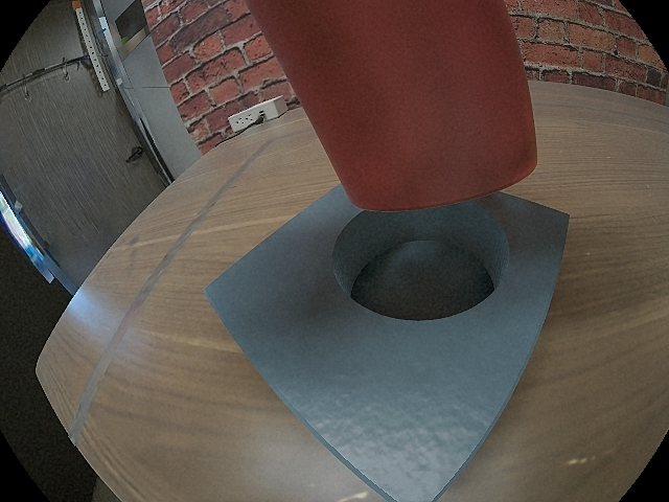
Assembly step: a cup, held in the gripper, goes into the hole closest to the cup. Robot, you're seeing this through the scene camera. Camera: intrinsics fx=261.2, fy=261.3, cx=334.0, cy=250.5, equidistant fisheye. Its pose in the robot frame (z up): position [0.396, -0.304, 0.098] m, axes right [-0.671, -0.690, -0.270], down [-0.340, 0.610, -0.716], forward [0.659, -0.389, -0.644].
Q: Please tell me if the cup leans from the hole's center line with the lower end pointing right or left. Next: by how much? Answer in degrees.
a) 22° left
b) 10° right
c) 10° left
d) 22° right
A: b
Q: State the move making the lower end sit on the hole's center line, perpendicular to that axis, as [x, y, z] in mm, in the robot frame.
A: [5.9, 4.8, 0.0]
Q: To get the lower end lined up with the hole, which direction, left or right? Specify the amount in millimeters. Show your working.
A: Lower end at [441, 171], hole at [419, 241]
Gap along the axis ≈ 23.2 mm
Pushed straight in, it lands at [443, 238]
Its miss has a component of 23.6 px right
Scale that way ≈ 3.13 px/mm
Offset = 23.6 / 3.13 = 7.5 mm
Final answer: Left, 7.5 mm
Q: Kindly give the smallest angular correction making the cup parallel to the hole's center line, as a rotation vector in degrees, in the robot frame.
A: [-7, -15, 0]
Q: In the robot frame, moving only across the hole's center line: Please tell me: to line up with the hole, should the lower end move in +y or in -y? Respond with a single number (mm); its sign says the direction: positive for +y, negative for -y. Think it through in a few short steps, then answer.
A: Move right ≈ -7.5 mm, along [-0.86, -0.52, 0.00]
Move away from the camera ≈ -1.1 mm, along [0.52, -0.86, 0.00]
y: -7.5 × -0.52 + -1.1 × -0.86 = 4.8 mm
Final answer: 4.8
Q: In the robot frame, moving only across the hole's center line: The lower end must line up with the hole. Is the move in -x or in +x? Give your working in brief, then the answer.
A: Move right ≈ -7.5 mm, along [-0.86, -0.52, 0.00]
Move away from the camera ≈ -1.1 mm, along [0.52, -0.86, 0.00]
x: -7.5 × -0.86 + -1.1 × 0.52 = 5.9 mm
Final answer: +x
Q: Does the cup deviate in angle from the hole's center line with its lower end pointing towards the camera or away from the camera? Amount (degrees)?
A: Towards, 14°
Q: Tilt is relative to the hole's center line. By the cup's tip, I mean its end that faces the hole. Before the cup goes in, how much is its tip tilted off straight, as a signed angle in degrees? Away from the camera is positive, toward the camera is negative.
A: -14°
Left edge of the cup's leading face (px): [352, 193]
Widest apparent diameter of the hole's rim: 177 px
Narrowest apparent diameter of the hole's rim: 127 px
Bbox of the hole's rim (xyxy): [332, 192, 509, 320]
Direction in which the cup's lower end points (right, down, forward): [0.36, 0.84, 0.40]
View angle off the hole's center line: 48°
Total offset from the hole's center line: 7.6 mm
